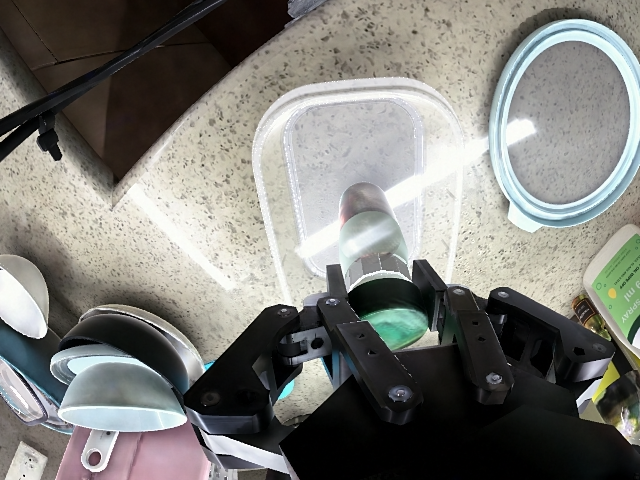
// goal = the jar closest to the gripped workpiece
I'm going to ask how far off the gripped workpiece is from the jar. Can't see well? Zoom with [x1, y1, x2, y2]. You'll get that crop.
[290, 260, 410, 380]
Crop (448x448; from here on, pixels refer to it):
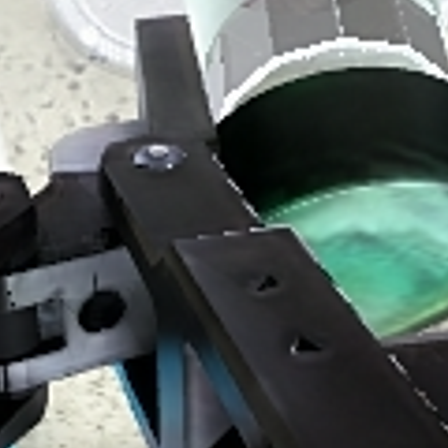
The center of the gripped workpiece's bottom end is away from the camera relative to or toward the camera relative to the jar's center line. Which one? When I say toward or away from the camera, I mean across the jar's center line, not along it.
Toward
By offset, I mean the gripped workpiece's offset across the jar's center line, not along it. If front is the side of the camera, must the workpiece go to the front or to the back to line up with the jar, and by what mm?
To the back, 3.0 mm.
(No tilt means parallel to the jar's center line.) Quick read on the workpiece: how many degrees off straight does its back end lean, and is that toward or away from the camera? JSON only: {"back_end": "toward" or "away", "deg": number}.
{"back_end": "away", "deg": 8.7}
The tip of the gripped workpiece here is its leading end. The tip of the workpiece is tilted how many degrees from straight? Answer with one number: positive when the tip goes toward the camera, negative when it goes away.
+8.7°
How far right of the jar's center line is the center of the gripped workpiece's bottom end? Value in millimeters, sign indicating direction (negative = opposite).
-0.5
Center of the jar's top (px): (340, 138)
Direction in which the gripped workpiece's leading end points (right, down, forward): [-0.04, -0.67, 0.74]
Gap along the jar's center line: 8.5 mm
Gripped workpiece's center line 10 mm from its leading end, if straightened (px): (351, 221)
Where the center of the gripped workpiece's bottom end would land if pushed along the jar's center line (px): (333, 123)
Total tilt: 8.8 degrees
